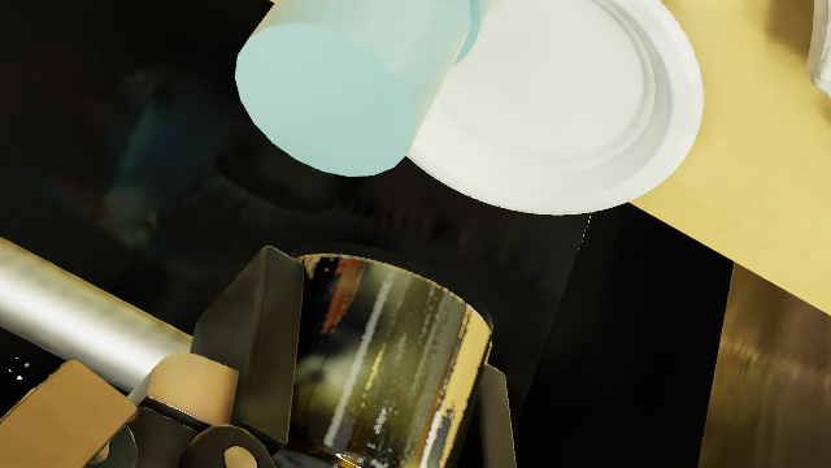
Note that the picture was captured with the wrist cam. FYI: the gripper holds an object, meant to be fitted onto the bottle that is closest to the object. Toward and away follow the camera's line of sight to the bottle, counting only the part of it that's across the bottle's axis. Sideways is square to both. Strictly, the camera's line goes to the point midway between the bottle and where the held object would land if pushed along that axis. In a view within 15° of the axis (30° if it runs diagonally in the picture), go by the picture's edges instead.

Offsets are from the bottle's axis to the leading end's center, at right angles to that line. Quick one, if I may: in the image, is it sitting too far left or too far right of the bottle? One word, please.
right
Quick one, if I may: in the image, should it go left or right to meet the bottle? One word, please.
left
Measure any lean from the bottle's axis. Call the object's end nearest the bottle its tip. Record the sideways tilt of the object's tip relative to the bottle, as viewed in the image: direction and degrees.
Left, 5°
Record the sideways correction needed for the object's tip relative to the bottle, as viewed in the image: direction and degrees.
Right, 5°
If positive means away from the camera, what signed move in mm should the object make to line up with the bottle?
-15.1 mm
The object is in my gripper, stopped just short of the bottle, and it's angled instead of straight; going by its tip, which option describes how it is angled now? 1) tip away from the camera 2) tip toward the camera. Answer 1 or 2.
2
